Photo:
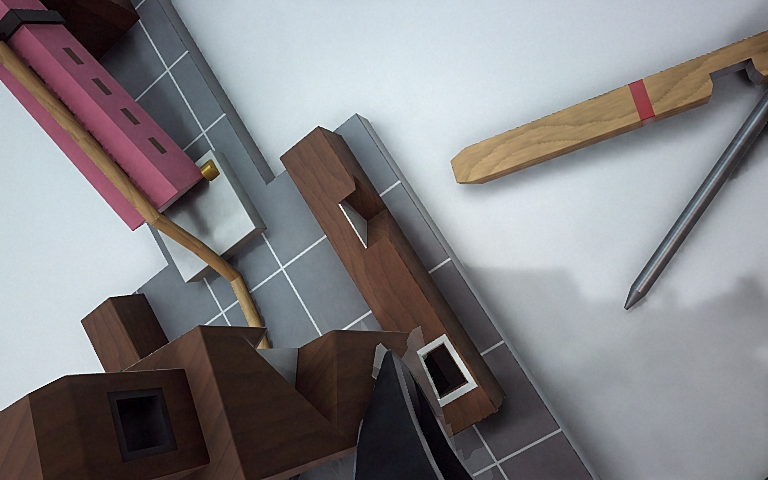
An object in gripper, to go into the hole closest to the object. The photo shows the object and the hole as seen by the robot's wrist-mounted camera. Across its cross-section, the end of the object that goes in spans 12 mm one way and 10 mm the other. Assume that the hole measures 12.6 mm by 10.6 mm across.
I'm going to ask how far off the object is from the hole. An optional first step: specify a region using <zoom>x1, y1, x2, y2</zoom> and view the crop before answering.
<zoom>320, 280, 510, 470</zoom>
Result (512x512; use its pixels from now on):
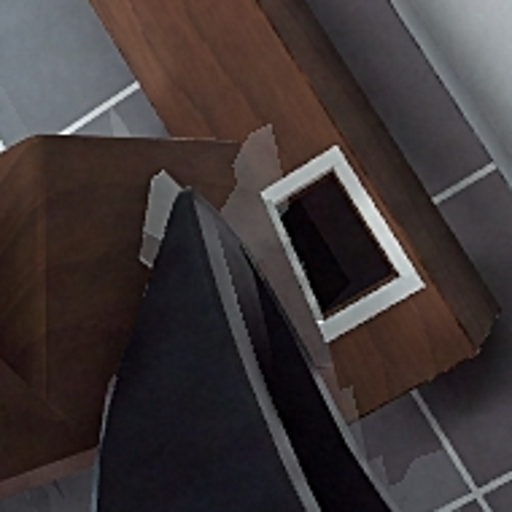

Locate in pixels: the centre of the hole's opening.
[323, 248]

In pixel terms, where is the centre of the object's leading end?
[266, 278]

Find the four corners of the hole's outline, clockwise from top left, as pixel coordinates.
[252, 221], [332, 172], [397, 276], [314, 324]

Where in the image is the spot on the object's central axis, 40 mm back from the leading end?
[61, 316]

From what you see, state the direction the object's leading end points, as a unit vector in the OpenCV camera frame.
[0.42, 0.16, 0.89]

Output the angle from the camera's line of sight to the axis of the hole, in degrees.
20 degrees

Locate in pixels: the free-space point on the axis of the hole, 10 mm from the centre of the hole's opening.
[300, 269]

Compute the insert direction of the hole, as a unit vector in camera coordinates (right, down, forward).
[0.34, 0.00, 0.94]

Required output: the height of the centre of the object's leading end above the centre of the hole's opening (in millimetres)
27.7 mm

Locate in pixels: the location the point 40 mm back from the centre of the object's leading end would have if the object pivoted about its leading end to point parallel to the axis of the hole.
[104, 415]

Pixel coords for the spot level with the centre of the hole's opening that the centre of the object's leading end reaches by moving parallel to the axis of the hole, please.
[336, 219]

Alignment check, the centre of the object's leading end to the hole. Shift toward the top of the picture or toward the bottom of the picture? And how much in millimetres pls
Down, 3.5 mm

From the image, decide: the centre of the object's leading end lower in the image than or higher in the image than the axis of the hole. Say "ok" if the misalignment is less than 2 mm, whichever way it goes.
Higher

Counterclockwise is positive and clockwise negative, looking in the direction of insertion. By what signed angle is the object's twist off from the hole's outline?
-5°

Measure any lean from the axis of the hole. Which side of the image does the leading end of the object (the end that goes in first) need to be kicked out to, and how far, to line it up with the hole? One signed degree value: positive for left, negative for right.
5°

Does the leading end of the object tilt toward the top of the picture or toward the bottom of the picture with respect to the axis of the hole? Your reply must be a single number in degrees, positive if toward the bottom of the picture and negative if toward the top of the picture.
9
